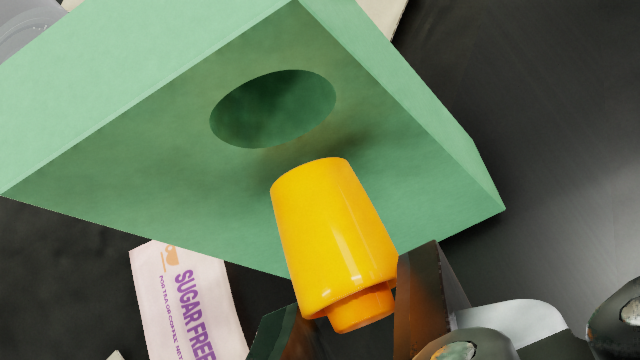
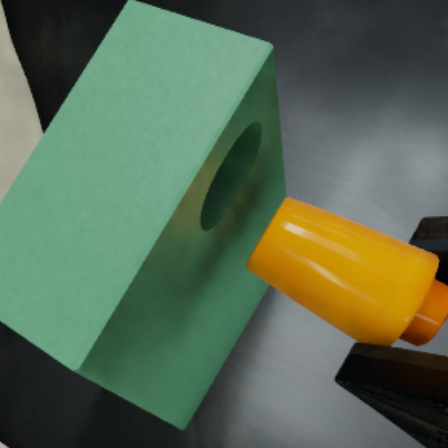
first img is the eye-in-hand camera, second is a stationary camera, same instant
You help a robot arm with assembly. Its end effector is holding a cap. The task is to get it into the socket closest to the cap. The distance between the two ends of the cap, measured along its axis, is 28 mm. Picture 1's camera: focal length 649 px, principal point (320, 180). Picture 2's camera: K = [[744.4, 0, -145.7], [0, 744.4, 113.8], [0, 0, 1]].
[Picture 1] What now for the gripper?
Swing the cap's tail end 3° left and 8° closer to the camera, pivoting on its leading end. Shift the cap 0.21 cm left and 1.33 cm closer to the camera. Then slide it straight in.
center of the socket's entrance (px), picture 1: (274, 111)
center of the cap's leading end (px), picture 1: (308, 176)
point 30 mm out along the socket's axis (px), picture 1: (329, 278)
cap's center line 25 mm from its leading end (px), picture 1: (360, 308)
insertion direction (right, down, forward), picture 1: [-0.29, -0.85, 0.45]
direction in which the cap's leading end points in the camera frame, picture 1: [-0.35, -0.88, 0.32]
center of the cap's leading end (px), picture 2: (264, 231)
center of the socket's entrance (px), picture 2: (231, 177)
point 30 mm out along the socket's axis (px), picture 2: (433, 265)
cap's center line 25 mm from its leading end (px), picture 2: (419, 311)
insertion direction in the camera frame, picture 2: [-0.68, -0.38, 0.62]
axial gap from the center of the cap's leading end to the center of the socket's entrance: 0.65 cm
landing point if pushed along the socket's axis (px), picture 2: (229, 215)
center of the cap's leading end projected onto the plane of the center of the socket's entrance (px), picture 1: (298, 146)
